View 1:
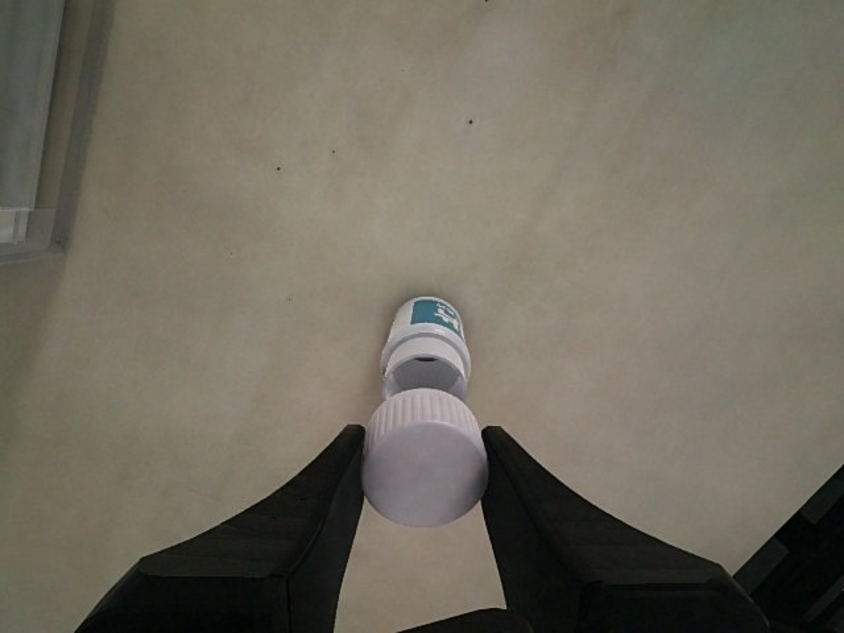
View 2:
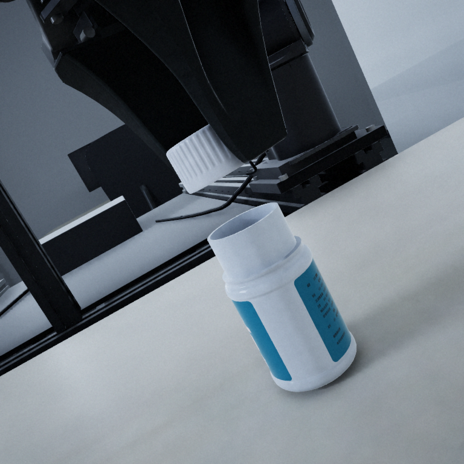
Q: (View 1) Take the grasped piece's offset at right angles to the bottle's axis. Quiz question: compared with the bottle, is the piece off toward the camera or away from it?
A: Away from it

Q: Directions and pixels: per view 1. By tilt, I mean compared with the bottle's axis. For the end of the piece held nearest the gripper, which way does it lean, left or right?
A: right
